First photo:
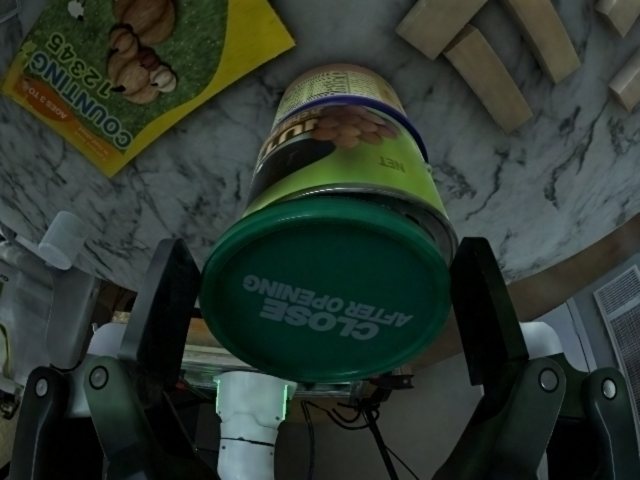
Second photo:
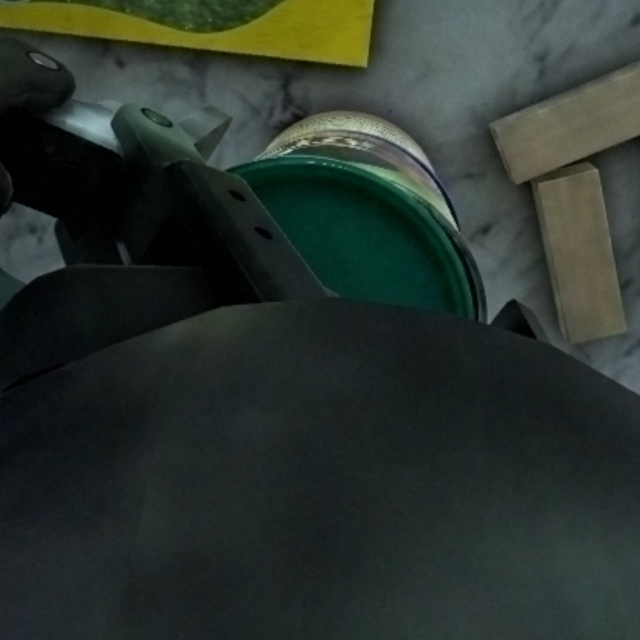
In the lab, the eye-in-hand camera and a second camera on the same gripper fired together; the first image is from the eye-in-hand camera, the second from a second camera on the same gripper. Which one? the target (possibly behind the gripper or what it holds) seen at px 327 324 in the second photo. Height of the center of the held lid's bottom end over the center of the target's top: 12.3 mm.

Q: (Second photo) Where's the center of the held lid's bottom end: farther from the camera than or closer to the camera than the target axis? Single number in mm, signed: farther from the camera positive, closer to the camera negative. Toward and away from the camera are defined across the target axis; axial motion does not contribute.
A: -2.7
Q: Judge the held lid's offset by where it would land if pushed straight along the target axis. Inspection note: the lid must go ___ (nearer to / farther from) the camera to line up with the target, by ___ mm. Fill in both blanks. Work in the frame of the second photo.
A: Farther from, 2.7 mm
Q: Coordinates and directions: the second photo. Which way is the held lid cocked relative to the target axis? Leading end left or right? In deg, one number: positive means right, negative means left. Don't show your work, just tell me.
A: -5
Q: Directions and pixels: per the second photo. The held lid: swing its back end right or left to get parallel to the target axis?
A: left
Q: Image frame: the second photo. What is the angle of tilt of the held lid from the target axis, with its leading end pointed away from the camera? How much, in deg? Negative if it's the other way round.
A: 12
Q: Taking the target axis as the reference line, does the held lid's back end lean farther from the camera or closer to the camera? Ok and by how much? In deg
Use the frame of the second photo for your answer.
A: closer, 12 degrees
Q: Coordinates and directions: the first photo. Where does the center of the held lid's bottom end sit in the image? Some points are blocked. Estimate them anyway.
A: (325,306)
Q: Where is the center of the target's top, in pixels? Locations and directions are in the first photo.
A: (347,277)
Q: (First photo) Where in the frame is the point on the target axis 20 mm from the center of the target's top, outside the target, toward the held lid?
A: (348,326)
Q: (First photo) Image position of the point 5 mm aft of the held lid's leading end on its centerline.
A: (325,317)
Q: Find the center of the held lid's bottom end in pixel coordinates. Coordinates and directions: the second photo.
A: (296,330)
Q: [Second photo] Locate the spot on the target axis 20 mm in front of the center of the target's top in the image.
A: (321,361)
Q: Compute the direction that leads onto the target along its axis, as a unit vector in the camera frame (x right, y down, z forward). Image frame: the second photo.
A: [0.03, -0.27, 0.96]
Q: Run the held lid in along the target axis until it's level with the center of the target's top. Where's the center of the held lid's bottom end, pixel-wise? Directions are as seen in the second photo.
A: (302,310)
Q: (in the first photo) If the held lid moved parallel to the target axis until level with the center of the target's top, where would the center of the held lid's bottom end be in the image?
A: (325,277)
